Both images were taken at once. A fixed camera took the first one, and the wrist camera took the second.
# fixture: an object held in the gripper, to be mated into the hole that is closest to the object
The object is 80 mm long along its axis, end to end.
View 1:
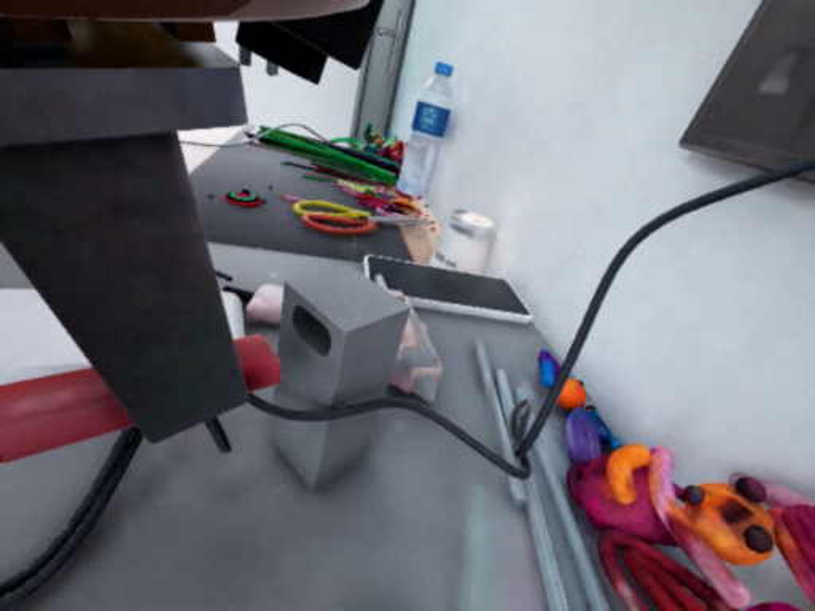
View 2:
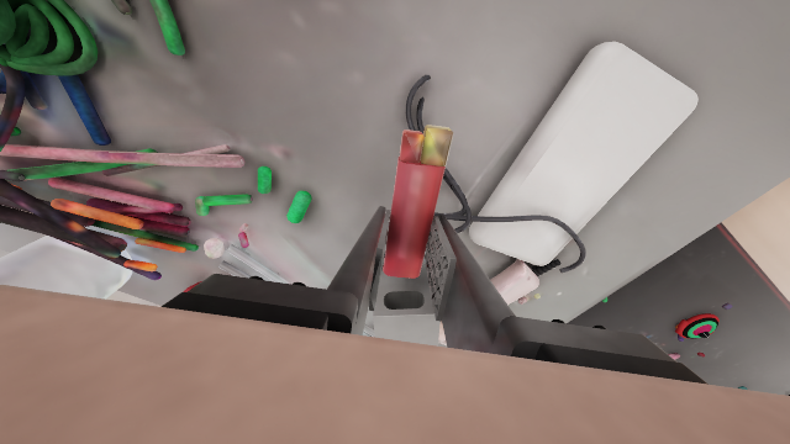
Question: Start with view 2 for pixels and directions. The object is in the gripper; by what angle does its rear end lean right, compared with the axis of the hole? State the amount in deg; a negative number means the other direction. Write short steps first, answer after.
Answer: Leading end at [401, 271]
50 mm back along its center line: [416, 192]
If it were straight, that would be at [399, 191]
The difference has a component of 16.9 px right
At about 2.13 px/mm, that's 16.9 / 2.13 = 7.9 mm
Its rear end leans asin(7.9 / 50) = 9° that way, so its leading end points left
=> 9

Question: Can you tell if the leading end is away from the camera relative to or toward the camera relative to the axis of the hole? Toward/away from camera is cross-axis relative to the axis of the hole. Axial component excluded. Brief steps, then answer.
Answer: View 2: leading end at [401, 271], hole at [403, 299]
View 1: leading end at [270, 358], hole at [310, 330]
Let g be the gap along the axis, d the offset away from view 2's camera, and s the offset to the right in view 2
s ≈ -1.1 mm
In view 2 it looks 15.2 mm out along the axis: 0.67 g + 0.74 d = 15.2
In view 1 it looks 4.5 mm across the axis (down is positive): 0.7 d - 0.71 s = 4.5
Solving: g = 16.8 mm, d = 5.3 mm
=> Away
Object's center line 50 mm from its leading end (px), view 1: [84, 402]
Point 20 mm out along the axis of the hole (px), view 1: [261, 347]
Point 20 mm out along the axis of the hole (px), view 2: [403, 274]
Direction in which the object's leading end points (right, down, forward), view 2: [-0.13, 0.85, 0.51]
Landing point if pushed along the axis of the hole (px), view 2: [401, 292]
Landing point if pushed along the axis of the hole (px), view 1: [310, 343]
